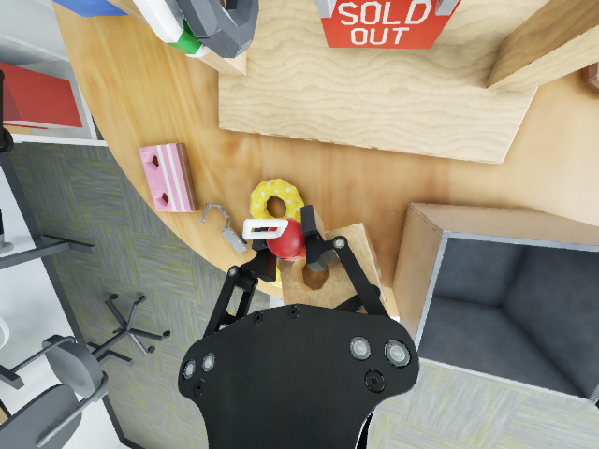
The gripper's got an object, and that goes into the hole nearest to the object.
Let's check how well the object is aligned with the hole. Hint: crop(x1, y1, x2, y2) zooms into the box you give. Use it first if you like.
crop(210, 150, 380, 320)
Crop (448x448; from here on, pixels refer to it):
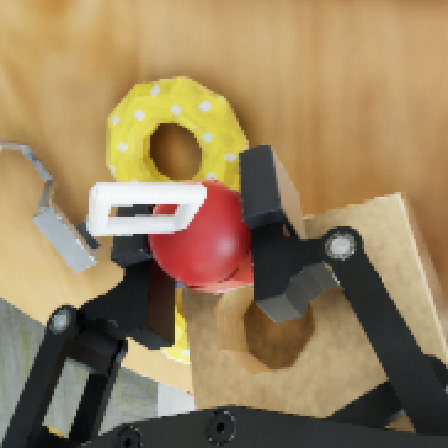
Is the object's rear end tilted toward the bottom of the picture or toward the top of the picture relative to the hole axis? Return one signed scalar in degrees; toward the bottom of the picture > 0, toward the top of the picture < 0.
4.4
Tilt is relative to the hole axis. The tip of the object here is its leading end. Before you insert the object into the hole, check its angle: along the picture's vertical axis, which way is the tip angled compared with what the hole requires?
Up
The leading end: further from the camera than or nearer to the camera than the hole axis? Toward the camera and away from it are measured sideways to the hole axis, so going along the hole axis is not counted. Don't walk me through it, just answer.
Further
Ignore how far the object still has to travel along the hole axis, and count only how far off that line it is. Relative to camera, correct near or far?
Near
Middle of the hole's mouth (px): [262, 318]
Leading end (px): [227, 241]
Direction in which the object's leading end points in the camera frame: [0.38, 0.23, 0.89]
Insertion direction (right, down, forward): [0.36, 0.30, 0.88]
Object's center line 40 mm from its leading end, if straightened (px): [135, 186]
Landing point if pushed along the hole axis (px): [238, 248]
